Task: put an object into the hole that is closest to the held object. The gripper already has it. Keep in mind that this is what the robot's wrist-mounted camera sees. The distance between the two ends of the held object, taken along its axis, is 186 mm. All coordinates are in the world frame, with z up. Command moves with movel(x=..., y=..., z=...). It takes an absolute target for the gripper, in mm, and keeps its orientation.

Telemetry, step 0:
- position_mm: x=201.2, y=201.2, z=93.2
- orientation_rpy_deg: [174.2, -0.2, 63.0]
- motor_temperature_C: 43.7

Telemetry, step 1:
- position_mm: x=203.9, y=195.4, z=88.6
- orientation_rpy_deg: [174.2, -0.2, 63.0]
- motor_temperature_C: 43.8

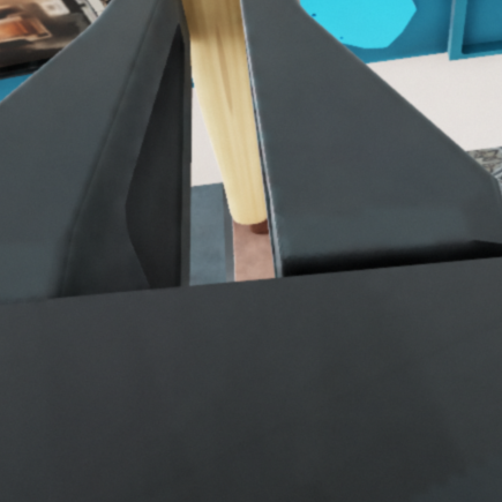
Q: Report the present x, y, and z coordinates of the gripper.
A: x=203.9, y=195.4, z=88.6
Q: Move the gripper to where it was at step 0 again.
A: movel(x=201.2, y=201.2, z=93.2)
